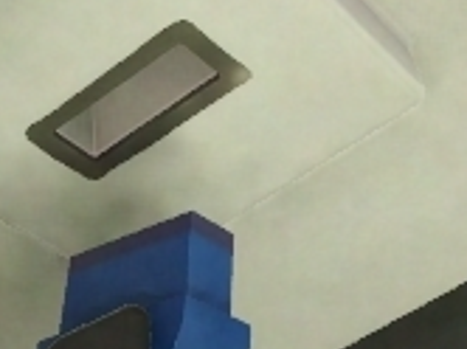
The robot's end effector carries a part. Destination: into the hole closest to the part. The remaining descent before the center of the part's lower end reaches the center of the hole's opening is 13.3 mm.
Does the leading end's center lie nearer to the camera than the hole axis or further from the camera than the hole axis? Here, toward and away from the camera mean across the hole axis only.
Further
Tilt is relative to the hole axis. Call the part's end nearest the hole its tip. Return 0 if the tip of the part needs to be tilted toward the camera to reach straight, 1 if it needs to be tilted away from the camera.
1
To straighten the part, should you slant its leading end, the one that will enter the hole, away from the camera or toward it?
away
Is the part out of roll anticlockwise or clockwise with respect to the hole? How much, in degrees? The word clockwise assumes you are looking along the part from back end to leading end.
Anticlockwise, 4°
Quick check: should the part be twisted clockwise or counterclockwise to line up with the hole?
clockwise
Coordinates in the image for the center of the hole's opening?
(135, 105)
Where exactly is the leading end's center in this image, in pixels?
(149, 245)
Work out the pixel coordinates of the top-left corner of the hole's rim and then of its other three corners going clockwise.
(49, 133), (180, 41), (223, 76), (94, 164)
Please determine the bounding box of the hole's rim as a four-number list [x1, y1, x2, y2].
[49, 41, 223, 164]
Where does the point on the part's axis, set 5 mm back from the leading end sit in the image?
(145, 290)
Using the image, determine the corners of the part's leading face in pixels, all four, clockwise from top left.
(69, 256), (192, 210), (235, 234), (112, 277)
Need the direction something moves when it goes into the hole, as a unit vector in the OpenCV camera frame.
[-0.13, -0.62, 0.78]
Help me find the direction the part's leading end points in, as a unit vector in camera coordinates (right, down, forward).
[0.06, -0.77, 0.64]
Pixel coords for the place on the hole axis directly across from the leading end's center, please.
(146, 197)
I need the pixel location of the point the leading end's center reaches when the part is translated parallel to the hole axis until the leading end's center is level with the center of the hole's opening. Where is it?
(139, 153)
